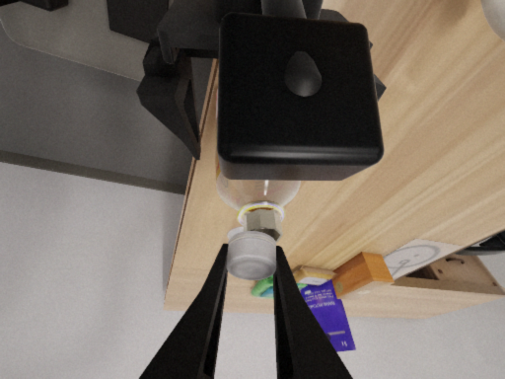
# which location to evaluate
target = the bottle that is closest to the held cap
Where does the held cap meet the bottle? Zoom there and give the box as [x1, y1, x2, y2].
[210, 200, 310, 300]
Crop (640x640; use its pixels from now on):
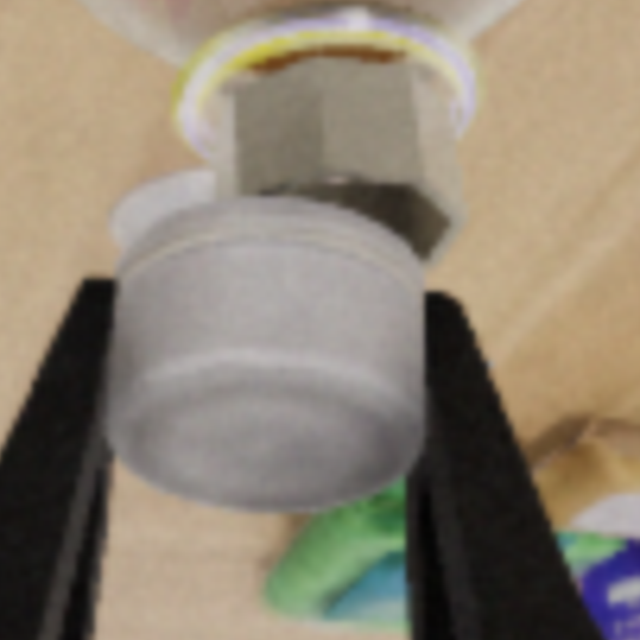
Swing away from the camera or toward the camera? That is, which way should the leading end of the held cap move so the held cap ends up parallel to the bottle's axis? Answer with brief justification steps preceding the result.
If it were straight, the held cap would be seen about 62° from end-on
It's seen about 58° from end-on
Its rear end leans 62 - 58 = 4° toward the camera, so its leading end points away from the camera
Answer: Toward
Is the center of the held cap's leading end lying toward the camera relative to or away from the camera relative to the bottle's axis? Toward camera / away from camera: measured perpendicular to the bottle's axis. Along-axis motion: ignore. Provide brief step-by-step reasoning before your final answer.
Leading end at (269, 288), bottle at (341, 235)
Gap along the axis ≈ 2.7 mm
Pushed straight on, it lands at (268, 263)
Its miss has a component of 22.2 px away from the camera
Scale that way ≈ 5.2 px/mm
Offset = 22.2 / 5.2 = 4.3 mm
Answer: Away
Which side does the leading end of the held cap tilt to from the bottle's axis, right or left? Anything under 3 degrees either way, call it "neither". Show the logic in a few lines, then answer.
Leading end at (269, 288)
10 mm back along its center line: (266, 385)
If it were straight, that would be at (275, 389)
The difference has a component of 8.6 px left
At about 11.02 px/mm, that's 8.6 / 11.02 = 0.8 mm
Its rear end leans asin(0.8 / 10) = 5° that way, so its leading end points right
Answer: Right
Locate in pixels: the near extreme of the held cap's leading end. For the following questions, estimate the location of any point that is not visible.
(260, 195)
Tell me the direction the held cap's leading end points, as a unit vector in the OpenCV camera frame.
[0.03, -0.69, 0.72]
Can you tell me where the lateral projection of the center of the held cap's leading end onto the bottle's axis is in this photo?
(343, 261)
